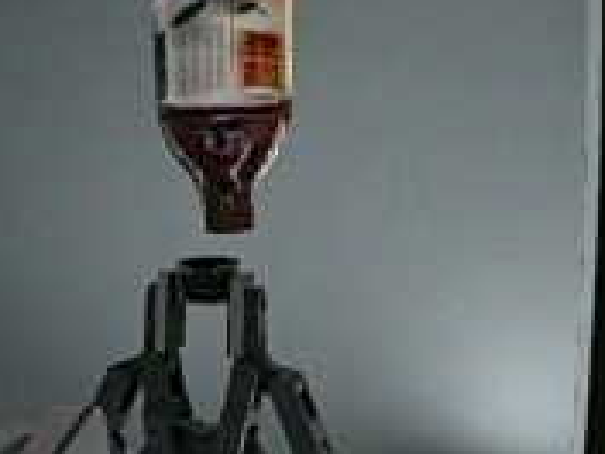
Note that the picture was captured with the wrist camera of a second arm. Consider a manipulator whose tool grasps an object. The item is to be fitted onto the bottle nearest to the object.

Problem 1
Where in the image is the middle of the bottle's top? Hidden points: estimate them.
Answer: (229, 229)
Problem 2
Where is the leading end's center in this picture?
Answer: (207, 262)
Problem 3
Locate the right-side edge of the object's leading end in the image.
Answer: (238, 260)
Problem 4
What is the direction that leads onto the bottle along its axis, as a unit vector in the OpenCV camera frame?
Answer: [-0.01, -0.96, -0.27]
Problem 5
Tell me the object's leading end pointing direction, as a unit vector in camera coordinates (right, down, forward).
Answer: [0.00, -0.97, -0.25]
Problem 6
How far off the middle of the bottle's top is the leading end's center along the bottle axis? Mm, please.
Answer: 14 mm
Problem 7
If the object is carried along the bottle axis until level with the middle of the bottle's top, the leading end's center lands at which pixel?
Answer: (205, 232)
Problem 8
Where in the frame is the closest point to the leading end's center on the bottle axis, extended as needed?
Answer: (230, 259)
